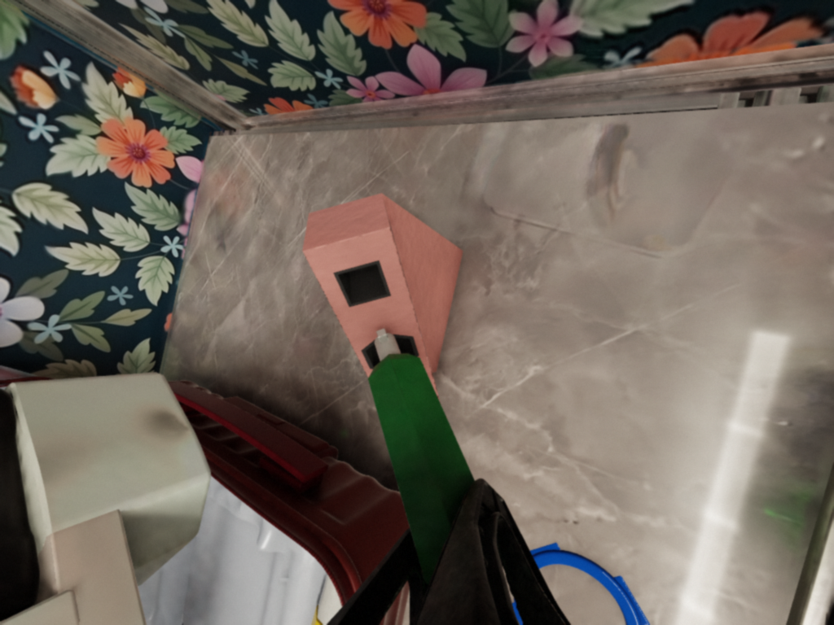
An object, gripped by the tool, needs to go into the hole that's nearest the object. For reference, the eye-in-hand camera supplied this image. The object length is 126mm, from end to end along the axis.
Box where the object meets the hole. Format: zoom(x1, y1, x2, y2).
zoom(240, 200, 620, 580)
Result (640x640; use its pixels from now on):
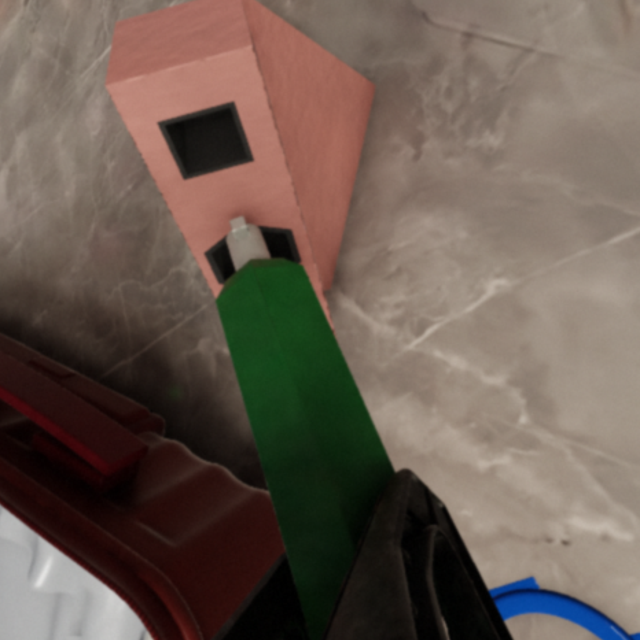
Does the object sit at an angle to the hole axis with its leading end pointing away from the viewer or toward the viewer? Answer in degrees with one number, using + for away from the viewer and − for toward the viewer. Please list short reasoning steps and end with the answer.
If it were straight, the object would be seen about 46° from end-on
It's seen about 50° from end-on
Its tail end leans 50 - 46 = 4° away from the viewer, so its leading end points toward the viewer
So: -4
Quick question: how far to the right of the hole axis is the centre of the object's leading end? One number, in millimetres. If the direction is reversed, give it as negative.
-2.7
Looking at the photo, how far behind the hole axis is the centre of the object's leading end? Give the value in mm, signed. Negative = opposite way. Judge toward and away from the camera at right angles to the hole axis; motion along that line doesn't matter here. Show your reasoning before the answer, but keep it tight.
Leading end at (243, 235), hole at (254, 257)
Gap along the axis ≈ 6.0 mm
Pushed straight in, it lands at (241, 223)
Its miss has a component of 35.7 px toward the viewer
Scale that way ≈ 1.92 px/mm
Offset = 35.7 / 1.92 = 18.6 mm
So: -18.6
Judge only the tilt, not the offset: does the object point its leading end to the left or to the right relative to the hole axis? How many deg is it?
Left, 9 deg
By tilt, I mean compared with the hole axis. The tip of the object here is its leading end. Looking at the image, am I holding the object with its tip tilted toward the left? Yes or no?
Yes
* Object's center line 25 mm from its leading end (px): (264, 293)
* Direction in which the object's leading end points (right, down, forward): [-0.33, -0.66, 0.68]
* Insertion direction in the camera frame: [-0.18, -0.65, 0.74]
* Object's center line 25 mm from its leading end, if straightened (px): (251, 294)
